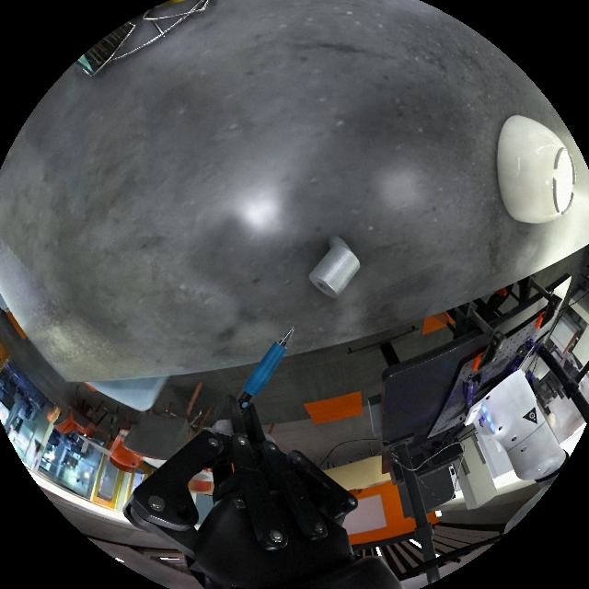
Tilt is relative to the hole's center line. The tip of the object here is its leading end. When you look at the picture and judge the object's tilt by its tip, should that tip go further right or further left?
The tip should go further right.

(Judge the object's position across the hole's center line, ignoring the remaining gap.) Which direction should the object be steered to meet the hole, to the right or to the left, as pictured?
It should be steered to the left.
